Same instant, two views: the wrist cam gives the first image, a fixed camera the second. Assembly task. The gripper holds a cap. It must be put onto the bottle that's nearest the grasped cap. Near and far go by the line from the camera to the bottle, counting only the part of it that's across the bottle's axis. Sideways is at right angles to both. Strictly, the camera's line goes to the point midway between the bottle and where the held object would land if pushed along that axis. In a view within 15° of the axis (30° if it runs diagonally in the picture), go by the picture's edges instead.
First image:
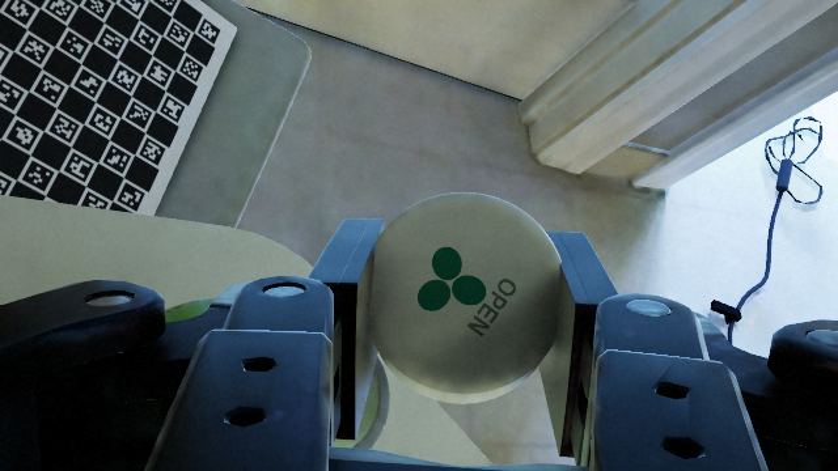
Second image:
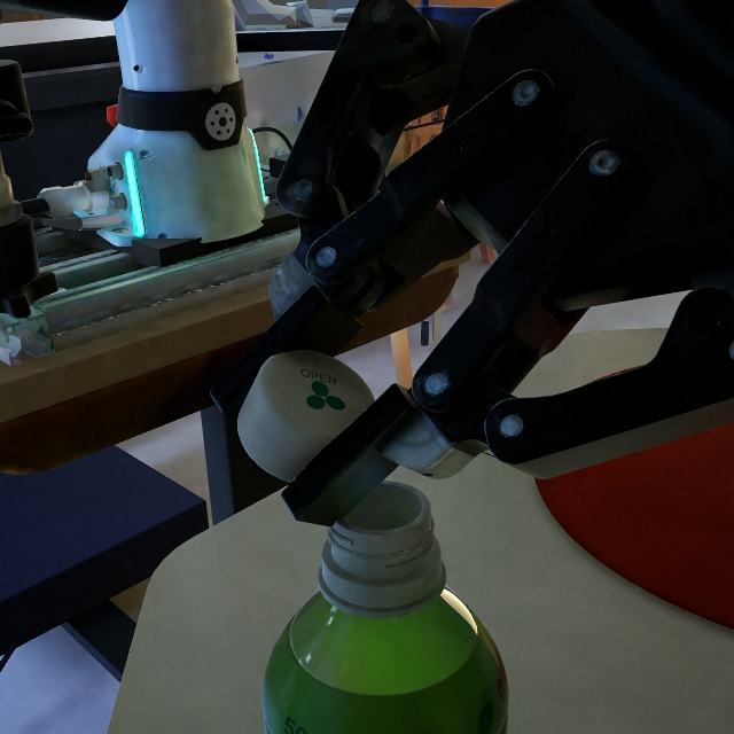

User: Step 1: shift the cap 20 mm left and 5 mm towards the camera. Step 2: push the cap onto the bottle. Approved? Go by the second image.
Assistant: No. That move goes the wrong way. Tilt the cap's rear end 24° left and 18° away from the camera, pivoting on its leading end. Shift the cap 20 mm right and 5 mm towards the camera. Then guide it straight on.
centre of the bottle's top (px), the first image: [322, 391]
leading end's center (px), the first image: [461, 310]
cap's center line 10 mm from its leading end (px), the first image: [462, 298]
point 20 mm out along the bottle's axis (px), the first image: [371, 364]
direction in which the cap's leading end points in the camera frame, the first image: [0.03, 0.28, 0.96]
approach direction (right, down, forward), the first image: [-0.45, 0.35, 0.82]
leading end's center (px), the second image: [294, 440]
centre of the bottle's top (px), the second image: [380, 506]
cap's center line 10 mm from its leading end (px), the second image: [309, 412]
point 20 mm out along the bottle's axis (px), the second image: [378, 434]
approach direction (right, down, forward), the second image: [0.03, 0.91, 0.41]
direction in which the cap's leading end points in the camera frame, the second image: [-0.39, 0.70, 0.60]
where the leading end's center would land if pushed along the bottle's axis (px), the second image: [298, 498]
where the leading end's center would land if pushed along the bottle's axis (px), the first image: [415, 336]
